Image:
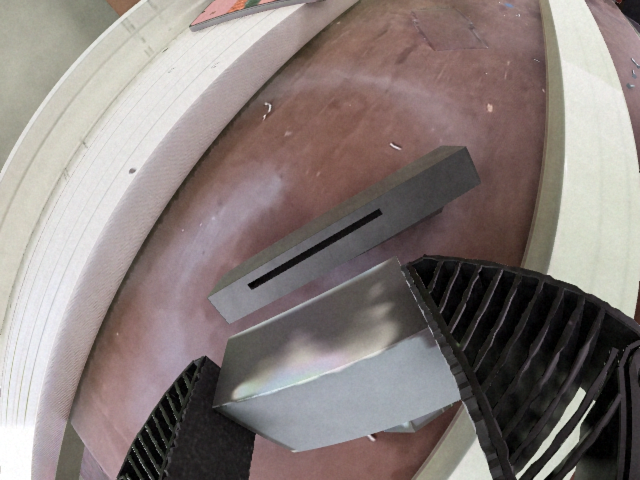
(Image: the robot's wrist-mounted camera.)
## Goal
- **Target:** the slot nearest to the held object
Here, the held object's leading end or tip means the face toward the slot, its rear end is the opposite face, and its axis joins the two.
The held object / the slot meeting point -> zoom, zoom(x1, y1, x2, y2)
zoom(180, 160, 440, 420)
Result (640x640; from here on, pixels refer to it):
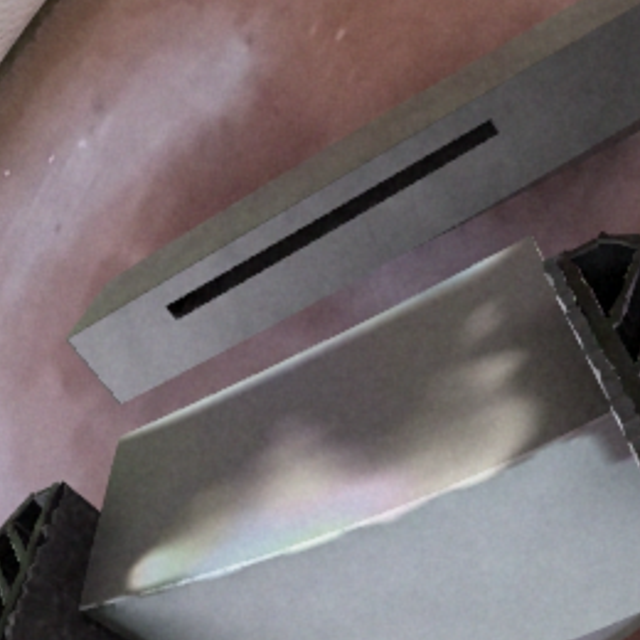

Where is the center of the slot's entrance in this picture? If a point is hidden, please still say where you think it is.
[323, 226]

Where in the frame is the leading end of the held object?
[305, 357]

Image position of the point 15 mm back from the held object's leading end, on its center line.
[301, 456]

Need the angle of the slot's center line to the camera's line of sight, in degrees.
21 deg

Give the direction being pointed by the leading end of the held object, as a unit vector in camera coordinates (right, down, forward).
[-0.02, -0.46, 0.89]

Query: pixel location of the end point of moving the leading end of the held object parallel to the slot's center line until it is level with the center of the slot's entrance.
[318, 258]

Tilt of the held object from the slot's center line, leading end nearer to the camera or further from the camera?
Nearer

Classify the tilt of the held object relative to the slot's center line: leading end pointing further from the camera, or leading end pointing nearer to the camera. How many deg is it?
Nearer, 8 deg

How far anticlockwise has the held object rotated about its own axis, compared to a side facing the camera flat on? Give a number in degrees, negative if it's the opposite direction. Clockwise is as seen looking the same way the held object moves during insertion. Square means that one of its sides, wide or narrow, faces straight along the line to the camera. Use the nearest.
36

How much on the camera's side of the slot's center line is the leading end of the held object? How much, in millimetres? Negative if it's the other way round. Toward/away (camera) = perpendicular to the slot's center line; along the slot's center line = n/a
-5.2

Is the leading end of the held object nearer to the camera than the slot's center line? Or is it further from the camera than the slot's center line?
Further

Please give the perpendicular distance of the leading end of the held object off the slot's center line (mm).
5.2 mm
